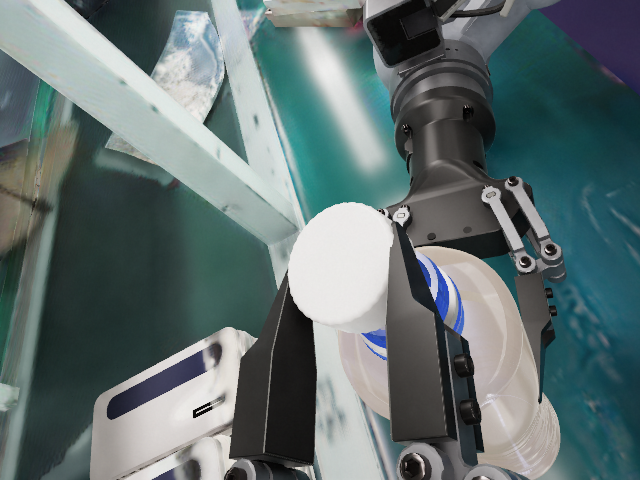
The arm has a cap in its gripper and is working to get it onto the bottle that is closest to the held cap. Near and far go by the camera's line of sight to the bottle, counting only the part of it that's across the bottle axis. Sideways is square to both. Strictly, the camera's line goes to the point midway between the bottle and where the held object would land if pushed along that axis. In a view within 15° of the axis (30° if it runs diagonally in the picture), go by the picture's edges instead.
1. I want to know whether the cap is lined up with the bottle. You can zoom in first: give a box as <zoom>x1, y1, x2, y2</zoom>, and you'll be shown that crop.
<zoom>260, 170, 470, 380</zoom>
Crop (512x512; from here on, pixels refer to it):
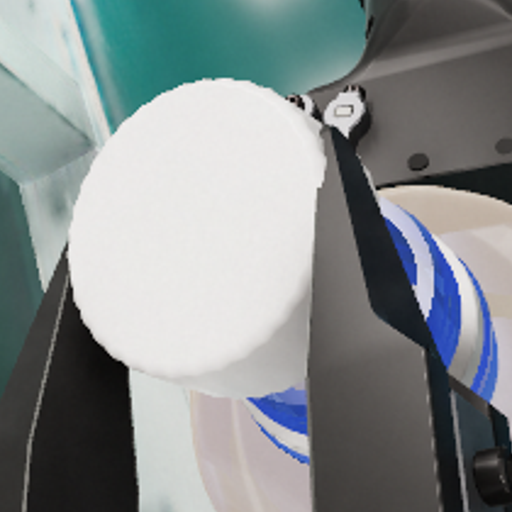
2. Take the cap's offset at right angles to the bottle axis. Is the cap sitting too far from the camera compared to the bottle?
Yes
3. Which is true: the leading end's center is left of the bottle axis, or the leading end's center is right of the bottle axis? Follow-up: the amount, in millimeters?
3.0 mm left
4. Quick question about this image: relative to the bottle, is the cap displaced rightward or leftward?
It's displaced leftward.
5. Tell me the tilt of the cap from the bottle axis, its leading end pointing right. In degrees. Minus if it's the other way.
12
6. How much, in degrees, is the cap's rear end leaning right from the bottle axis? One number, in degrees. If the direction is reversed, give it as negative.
-12
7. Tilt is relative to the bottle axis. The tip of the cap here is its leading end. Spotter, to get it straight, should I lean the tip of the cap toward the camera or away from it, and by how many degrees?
Toward the camera, 3°
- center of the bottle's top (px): x=315, y=291
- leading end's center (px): x=251, y=253
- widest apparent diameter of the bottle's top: 237 px
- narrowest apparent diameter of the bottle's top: 204 px
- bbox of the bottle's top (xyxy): [208, 187, 434, 404]
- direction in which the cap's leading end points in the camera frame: [0.58, 0.31, 0.76]
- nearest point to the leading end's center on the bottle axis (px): x=298, y=271
